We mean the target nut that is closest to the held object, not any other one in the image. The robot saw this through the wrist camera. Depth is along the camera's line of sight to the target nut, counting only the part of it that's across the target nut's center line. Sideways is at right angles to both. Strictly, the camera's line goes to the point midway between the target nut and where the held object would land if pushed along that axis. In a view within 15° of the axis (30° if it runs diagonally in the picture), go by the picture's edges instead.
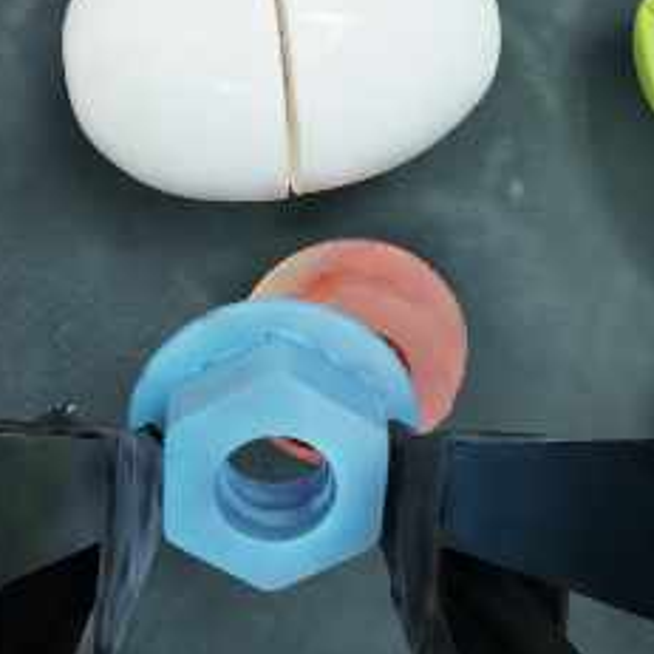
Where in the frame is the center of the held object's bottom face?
(275, 429)

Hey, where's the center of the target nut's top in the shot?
(364, 379)

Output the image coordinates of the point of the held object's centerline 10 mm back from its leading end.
(275, 474)

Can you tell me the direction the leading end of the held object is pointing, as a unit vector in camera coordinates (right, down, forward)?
[-0.06, -0.35, 0.94]

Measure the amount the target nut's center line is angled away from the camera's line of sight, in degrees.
19.7°

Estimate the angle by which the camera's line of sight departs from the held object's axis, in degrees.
29.3°

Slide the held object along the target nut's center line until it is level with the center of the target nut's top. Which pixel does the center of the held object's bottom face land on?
(265, 386)

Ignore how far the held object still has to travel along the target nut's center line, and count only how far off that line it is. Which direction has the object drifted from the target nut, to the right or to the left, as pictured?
It has drifted to the left.

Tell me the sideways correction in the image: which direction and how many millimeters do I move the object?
Right, 12.8 mm

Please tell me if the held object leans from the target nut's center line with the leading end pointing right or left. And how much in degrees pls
Right, 7.5°

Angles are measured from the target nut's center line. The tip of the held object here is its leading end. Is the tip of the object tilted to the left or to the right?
The tip is tilted to the right.

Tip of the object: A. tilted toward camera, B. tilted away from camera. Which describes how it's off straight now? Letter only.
A
